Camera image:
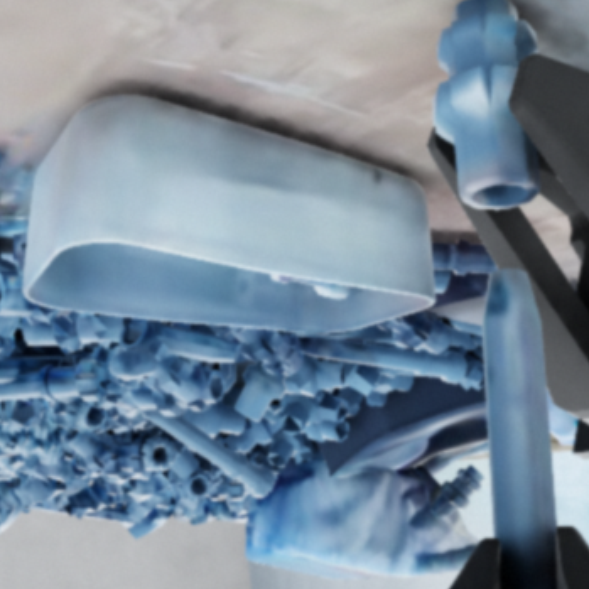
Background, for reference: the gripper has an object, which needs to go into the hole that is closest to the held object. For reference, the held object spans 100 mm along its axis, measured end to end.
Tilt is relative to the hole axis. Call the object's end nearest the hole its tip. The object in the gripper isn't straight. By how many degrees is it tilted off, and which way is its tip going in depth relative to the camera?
4°, tip away from the camera

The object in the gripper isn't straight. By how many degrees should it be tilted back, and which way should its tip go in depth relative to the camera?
4°, tip toward the camera
